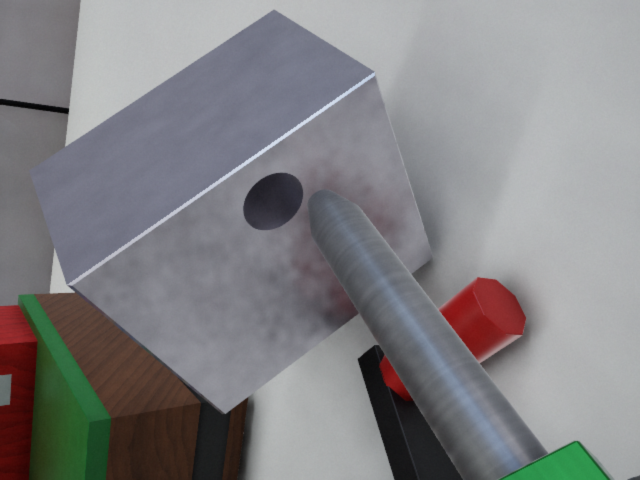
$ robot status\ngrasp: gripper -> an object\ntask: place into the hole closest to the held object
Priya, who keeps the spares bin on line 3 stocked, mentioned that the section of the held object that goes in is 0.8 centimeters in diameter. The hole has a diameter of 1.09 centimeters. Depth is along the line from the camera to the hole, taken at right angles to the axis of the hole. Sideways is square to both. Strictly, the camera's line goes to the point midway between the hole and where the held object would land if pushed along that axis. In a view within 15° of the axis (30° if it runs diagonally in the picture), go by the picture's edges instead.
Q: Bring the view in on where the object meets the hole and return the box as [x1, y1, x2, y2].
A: [140, 0, 530, 390]
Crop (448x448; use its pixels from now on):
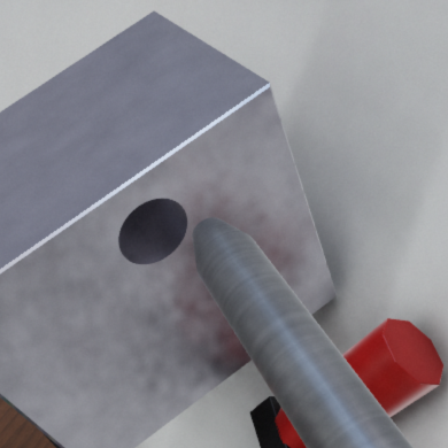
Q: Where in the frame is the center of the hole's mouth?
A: x=153, y=232
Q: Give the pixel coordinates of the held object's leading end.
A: x=207, y=231
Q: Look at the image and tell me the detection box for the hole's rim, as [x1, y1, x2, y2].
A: [118, 198, 187, 264]
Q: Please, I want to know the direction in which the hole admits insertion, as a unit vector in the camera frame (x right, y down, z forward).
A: [-0.50, -0.55, 0.67]
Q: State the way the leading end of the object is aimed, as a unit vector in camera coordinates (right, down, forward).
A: [-0.39, -0.61, 0.69]
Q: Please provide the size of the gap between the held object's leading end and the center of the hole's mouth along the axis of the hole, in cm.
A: 1.03 cm
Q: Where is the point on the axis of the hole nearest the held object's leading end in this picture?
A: x=188, y=271
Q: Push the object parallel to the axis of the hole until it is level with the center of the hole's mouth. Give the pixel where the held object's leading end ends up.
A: x=170, y=193
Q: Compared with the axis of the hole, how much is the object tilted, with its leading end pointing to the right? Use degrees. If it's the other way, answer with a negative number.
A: 7
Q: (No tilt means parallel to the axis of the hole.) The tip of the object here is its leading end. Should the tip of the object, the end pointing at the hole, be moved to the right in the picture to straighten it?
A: No
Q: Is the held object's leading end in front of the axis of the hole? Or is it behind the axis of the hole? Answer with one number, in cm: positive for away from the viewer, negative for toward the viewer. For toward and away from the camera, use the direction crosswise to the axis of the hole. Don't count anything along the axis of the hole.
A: -0.31
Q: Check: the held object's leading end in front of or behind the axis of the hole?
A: in front
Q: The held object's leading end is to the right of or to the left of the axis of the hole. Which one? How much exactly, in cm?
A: right, 0.54 cm
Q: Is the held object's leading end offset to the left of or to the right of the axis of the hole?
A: right
